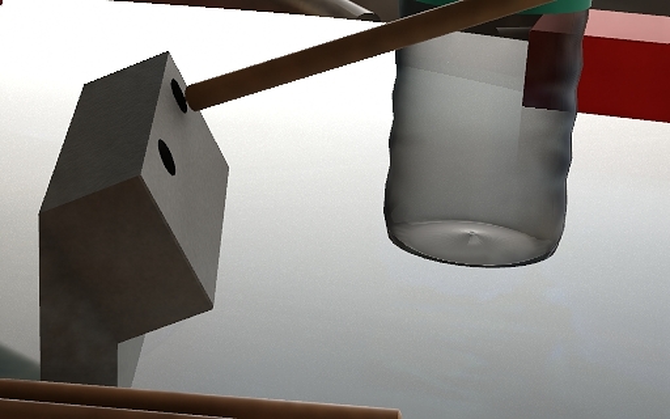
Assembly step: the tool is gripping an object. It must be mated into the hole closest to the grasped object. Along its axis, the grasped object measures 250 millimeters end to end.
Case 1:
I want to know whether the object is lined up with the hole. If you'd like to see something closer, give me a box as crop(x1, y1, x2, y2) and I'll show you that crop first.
crop(160, 10, 300, 150)
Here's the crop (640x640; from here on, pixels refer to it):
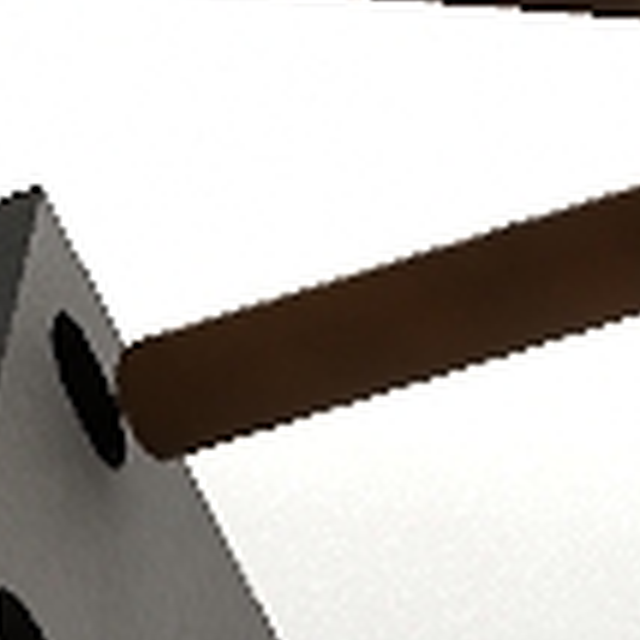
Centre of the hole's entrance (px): (89, 391)
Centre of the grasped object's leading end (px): (136, 404)
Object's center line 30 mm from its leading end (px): (602, 260)
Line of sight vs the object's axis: 67°
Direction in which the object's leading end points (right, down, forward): [-0.92, 0.25, 0.32]
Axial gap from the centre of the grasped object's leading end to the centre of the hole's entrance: 3 mm
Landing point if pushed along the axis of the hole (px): (97, 420)
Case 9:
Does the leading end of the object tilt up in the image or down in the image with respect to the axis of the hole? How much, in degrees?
Up, 4°
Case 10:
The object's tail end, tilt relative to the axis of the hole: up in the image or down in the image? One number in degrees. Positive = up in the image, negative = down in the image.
-4
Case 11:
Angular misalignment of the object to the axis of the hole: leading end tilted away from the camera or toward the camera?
Away
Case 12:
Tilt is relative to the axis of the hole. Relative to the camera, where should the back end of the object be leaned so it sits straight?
Away from the camera
